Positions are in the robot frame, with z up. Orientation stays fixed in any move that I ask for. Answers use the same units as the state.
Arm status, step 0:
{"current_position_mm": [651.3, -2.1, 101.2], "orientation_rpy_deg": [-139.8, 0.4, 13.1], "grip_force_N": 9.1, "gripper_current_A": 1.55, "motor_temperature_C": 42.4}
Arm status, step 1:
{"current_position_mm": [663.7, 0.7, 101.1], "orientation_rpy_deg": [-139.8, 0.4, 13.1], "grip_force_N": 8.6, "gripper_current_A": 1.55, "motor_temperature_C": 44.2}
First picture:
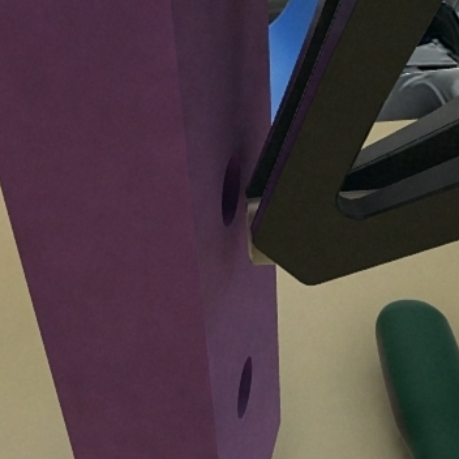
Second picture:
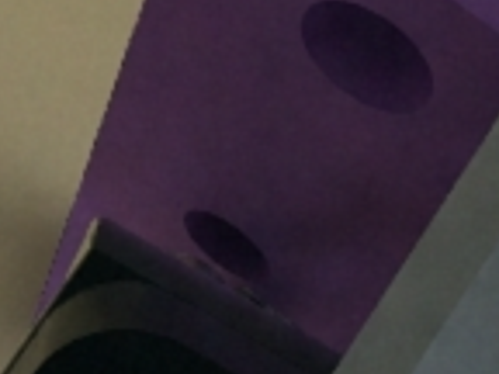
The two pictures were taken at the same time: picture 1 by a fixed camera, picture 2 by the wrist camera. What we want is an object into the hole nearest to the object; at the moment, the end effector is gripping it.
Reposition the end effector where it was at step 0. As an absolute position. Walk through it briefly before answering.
Now at [663.7, 0.7, 101.1]
Move by [-12.4, -2.8, 0.1]
x: 663.7 - 12.4 = 651.3
y: 0.7 - 2.8 = -2.1
z: 101.1 + 0.1 = 101.2
Answer: [651.3, -2.1, 101.2]
